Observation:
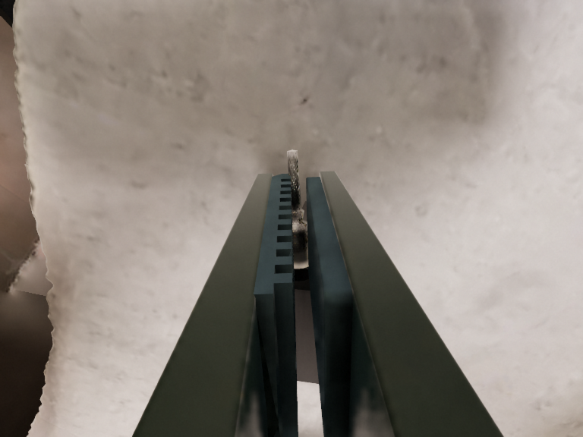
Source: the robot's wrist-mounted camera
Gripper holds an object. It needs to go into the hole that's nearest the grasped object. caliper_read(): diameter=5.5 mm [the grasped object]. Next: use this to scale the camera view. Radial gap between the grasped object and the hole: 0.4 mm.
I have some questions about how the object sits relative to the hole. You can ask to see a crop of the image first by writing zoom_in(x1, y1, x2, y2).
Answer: zoom_in(180, 140, 390, 350)
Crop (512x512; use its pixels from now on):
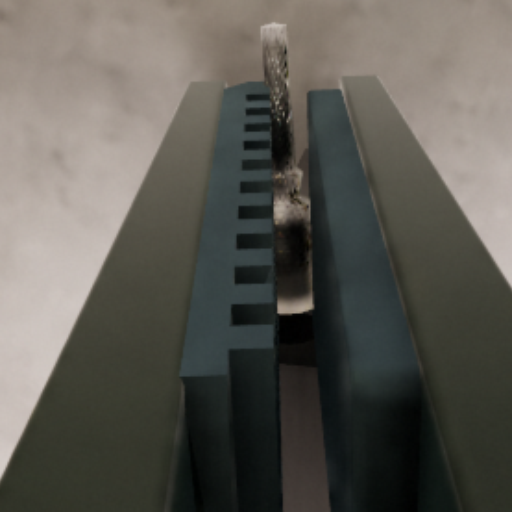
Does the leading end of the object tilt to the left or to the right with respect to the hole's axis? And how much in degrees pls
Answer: 3 degrees right
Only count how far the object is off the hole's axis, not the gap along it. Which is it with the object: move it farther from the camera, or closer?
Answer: Move it farther from the camera, 2.9 mm.
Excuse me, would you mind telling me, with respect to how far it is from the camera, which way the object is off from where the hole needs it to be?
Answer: Too near the camera
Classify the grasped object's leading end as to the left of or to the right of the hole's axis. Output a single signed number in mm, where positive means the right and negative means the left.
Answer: +0.1
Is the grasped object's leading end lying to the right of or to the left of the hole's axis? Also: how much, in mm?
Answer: 0.1 mm right
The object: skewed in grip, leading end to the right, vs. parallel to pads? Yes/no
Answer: yes
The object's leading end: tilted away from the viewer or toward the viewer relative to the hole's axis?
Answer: toward
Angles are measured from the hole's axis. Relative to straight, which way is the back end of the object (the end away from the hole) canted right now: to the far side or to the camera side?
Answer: Far side
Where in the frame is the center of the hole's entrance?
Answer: x=289, y=327
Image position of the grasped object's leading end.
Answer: x=290, y=309
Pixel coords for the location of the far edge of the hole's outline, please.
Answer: x=289, y=311
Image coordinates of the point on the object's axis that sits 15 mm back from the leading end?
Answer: x=281, y=156
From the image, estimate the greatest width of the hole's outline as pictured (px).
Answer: 65
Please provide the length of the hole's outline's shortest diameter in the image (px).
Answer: 33
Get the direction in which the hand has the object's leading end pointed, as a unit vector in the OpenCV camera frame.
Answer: [0.06, 0.96, 0.28]
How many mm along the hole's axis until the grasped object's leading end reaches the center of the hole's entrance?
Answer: 3.6 mm
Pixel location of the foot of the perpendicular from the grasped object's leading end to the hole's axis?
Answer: x=289, y=294
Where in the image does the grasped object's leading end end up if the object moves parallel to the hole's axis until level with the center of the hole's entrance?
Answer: x=290, y=342
